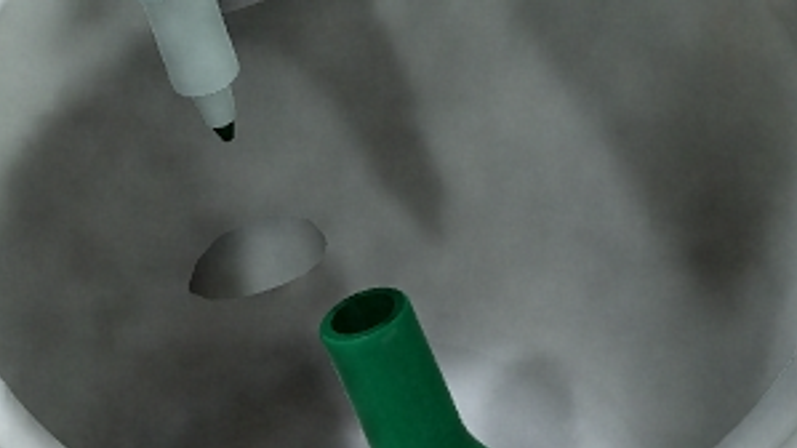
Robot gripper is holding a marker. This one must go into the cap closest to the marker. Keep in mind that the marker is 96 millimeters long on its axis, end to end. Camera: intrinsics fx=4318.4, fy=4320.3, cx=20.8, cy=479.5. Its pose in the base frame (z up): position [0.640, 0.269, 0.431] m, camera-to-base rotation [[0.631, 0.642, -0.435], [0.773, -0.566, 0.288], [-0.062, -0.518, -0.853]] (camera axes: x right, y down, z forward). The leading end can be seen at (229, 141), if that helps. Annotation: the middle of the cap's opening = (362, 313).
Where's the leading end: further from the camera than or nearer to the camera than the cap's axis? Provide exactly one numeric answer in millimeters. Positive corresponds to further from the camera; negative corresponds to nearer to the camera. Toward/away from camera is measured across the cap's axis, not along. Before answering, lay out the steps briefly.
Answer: Leading end at (229, 141), cap at (362, 313)
Gap along the axis ≈ 27.0 mm
Pushed straight in, it lands at (323, 352)
Its miss has a component of 19.1 px nearer to the camera
Scale that way ≈ 4.62 px/mm
Offset = 19.1 / 4.62 = 4.1 mm
Answer: -4.1

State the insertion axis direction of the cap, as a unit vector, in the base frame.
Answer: [0.54, 0.00, -0.84]

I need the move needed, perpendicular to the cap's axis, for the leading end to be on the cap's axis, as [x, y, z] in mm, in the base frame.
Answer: [-1.3, 6.6, -0.8]

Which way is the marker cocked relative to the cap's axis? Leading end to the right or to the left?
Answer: left

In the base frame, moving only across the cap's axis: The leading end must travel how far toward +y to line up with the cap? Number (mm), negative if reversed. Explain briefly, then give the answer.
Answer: Move to the right ≈ 5.4 mm, along [0.35, 0.91, 0.22]
Move further from the camera ≈ 4.1 mm, along [-0.77, 0.42, -0.49]
y: 5.4 × 0.91 + 4.1 × 0.42 = 6.6 mm
Answer: 6.6

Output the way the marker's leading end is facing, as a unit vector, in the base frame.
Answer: [0.40, 0.00, -0.92]

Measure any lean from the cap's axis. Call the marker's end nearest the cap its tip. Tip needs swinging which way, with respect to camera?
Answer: Toward the camera.

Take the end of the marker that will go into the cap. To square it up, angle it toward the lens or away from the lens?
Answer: Toward the lens

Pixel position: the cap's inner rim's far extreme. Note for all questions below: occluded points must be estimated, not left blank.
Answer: (355, 298)

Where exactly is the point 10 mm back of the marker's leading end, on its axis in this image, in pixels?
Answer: (201, 63)

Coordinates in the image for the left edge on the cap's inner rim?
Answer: (331, 327)

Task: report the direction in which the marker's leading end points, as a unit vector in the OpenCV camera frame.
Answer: [0.31, 0.73, 0.61]
